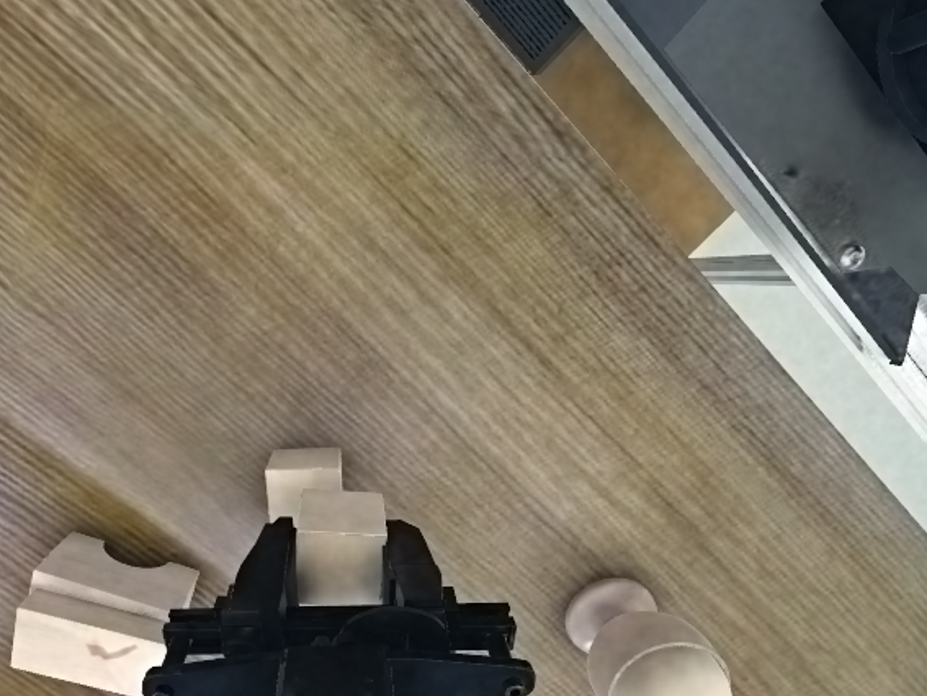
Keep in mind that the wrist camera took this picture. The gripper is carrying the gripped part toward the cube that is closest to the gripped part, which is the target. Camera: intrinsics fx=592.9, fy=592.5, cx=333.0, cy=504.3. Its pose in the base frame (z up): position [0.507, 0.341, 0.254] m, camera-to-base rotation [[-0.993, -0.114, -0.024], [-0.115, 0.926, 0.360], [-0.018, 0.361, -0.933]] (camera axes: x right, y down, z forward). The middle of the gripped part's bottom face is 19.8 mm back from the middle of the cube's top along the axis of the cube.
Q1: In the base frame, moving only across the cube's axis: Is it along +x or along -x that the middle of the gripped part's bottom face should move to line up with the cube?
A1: +x
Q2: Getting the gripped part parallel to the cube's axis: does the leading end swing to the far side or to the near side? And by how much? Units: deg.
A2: 7.5 deg to the far side
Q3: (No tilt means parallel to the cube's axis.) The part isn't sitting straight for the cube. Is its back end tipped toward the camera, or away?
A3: Away
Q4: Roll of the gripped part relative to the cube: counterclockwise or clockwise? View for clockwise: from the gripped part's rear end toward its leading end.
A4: clockwise
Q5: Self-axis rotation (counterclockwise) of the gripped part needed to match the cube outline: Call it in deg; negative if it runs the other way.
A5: 5.9
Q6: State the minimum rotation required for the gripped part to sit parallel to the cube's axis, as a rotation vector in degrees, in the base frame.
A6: [7, 1, 0]
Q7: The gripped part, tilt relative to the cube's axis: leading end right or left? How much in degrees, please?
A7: 0.9 deg left
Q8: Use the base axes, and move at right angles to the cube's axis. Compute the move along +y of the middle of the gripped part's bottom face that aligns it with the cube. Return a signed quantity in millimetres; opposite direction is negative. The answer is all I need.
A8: 1.3
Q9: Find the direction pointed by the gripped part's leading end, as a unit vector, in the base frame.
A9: [0.02, -0.13, -0.99]
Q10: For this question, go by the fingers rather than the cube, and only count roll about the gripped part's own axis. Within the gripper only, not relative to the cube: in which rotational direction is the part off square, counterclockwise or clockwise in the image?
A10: Clockwise
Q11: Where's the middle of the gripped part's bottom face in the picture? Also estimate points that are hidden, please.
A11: (339, 524)
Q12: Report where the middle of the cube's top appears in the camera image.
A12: (304, 503)
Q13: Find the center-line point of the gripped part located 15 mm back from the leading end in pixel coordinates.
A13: (339, 545)
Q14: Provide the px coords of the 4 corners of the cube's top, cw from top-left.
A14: (264, 469), (339, 466), (342, 536), (270, 539)
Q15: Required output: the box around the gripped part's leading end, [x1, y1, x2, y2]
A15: [300, 487, 382, 558]
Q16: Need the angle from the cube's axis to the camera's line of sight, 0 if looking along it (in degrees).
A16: 21.4
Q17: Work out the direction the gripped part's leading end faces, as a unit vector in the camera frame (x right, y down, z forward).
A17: [0.02, -0.48, 0.88]
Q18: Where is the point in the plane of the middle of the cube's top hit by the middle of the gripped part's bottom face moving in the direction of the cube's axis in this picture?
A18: (340, 504)
